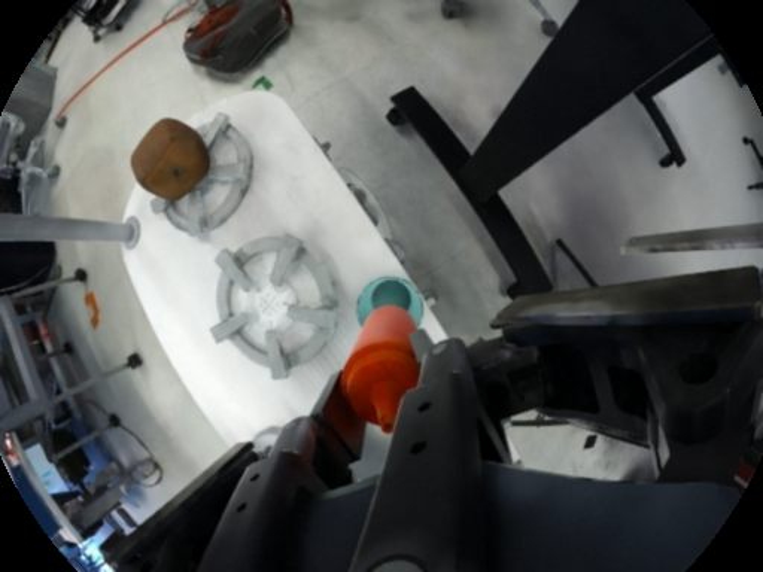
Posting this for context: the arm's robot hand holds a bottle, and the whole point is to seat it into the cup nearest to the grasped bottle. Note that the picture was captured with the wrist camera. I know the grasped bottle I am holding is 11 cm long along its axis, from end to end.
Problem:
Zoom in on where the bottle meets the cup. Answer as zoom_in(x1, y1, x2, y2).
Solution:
zoom_in(290, 250, 490, 450)
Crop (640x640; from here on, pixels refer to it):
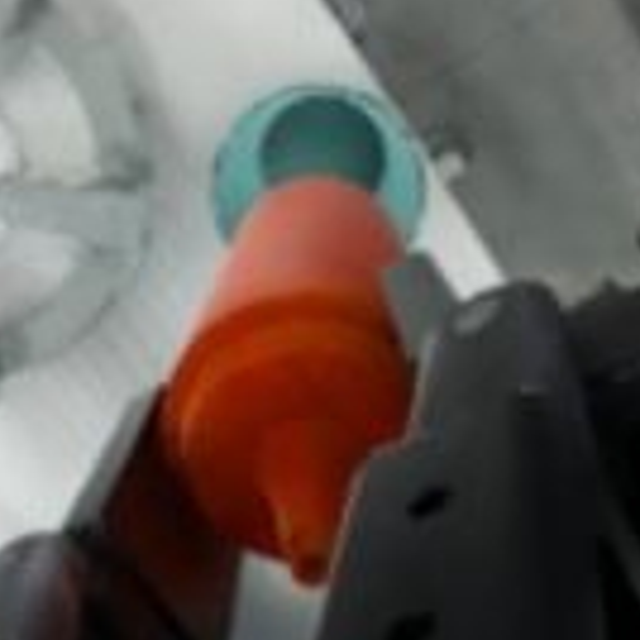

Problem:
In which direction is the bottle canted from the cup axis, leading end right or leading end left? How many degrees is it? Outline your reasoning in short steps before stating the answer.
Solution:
Leading end at [318, 258]
50 mm back along its center line: [315, 340]
If it were straight, that would be at [311, 332]
The difference has a component of 4.1 px right
At about 6.7 px/mm, that's 4.1 / 6.7 = 0.6 mm
Its tail end leans asin(0.6 / 50) = 1° that way, so its leading end points left
So: left, 1°

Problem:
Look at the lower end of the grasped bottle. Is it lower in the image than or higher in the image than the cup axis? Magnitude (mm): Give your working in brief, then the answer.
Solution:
Leading end at [318, 258], cup at [318, 193]
Gap along the axis ≈ 15.7 mm
Pushed straight in, it lands at [319, 242]
Its miss has a component of 49.5 px down in the image
Scale that way ≈ 4.51 px/mm
Offset = 49.5 / 4.51 = 11.0 mm
So: lower, 11.0 mm
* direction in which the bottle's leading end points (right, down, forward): [0.04, -0.09, 1.00]
